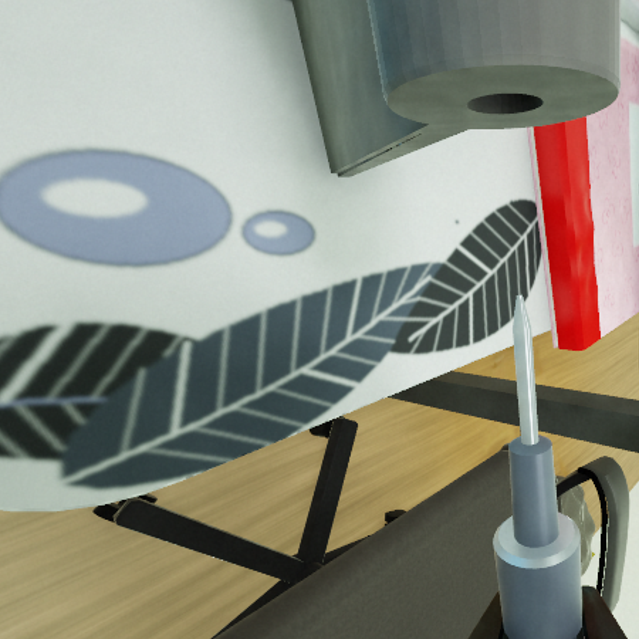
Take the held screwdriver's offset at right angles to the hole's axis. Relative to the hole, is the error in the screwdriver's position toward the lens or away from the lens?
Away from the lens
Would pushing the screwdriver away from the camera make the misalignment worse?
Yes
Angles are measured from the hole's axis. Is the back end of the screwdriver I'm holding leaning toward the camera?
No.
